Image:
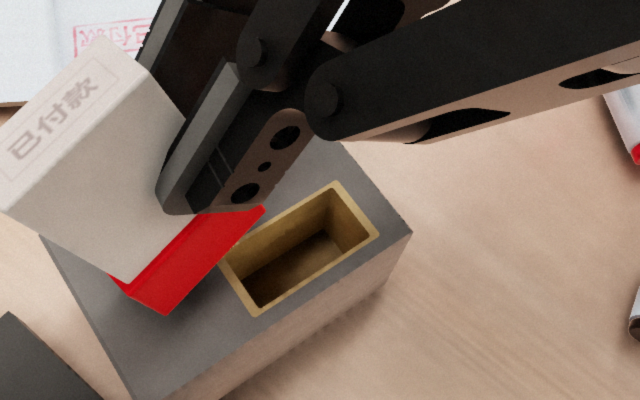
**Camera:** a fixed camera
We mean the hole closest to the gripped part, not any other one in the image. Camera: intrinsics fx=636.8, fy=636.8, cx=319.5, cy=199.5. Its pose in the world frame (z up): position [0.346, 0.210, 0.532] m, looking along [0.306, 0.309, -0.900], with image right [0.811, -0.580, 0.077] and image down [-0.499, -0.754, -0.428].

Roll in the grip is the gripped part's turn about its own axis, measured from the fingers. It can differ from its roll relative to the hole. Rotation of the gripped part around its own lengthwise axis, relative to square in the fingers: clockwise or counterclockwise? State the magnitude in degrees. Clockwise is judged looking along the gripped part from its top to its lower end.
counterclockwise, 16°
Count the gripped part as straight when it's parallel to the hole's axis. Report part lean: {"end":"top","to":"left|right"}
{"end":"top","to":"left"}
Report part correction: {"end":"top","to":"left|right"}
{"end":"top","to":"right"}
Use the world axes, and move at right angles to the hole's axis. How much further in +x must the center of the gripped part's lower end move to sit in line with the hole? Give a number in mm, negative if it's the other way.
25
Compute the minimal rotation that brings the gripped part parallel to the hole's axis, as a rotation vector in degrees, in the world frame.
[8, 14, 0]
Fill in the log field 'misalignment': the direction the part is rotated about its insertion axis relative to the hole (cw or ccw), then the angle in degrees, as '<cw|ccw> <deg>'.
ccw 11
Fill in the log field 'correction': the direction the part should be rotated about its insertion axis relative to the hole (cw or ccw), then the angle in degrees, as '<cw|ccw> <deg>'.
cw 11
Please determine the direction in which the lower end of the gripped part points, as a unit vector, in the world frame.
[0.24, -0.13, -0.96]
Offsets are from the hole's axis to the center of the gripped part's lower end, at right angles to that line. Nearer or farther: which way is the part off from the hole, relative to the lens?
Nearer
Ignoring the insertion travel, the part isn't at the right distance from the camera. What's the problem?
It's too close to the camera.
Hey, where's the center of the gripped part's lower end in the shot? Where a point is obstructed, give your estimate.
(195, 242)
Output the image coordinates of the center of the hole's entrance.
(297, 245)
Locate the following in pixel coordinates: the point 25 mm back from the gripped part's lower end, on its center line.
(155, 207)
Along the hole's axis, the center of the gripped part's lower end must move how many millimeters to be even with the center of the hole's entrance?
10 mm
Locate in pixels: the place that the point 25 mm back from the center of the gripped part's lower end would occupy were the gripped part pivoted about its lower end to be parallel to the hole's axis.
(185, 202)
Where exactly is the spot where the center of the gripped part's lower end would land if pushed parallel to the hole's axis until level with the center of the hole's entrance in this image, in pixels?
(199, 255)
